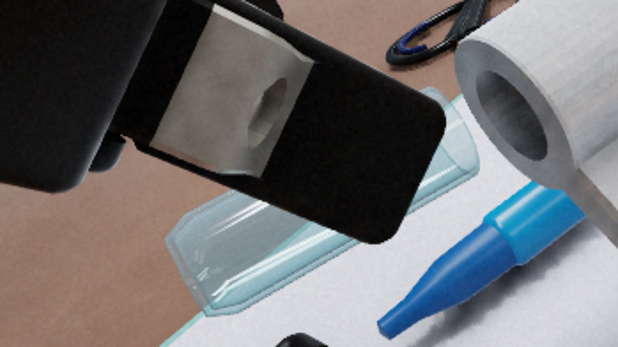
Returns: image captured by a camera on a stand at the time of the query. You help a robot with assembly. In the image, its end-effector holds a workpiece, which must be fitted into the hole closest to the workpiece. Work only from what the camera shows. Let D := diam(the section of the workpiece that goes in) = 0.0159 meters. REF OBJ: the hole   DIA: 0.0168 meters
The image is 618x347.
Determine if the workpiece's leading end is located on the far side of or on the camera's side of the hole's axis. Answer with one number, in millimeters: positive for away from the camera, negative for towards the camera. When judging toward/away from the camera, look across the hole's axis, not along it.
-0.9
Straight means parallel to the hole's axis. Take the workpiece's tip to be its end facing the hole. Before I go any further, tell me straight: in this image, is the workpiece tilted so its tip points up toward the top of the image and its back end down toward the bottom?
No
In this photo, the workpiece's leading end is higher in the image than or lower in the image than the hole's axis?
higher
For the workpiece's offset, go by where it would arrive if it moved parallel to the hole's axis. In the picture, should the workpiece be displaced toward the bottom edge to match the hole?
Yes
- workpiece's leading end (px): (450,131)
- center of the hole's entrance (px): (510,116)
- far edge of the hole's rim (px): (493,126)
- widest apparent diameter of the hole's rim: 108 px
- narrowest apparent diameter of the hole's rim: 42 px
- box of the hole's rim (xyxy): [475, 70, 547, 160]
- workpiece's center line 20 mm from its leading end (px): (337,193)
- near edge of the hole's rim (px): (529,103)
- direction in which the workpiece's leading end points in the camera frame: [0.86, -0.46, 0.20]
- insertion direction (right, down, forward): [0.82, -0.54, 0.19]
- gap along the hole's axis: 9.9 mm
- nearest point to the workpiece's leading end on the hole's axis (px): (460,150)
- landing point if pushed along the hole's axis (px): (499,97)
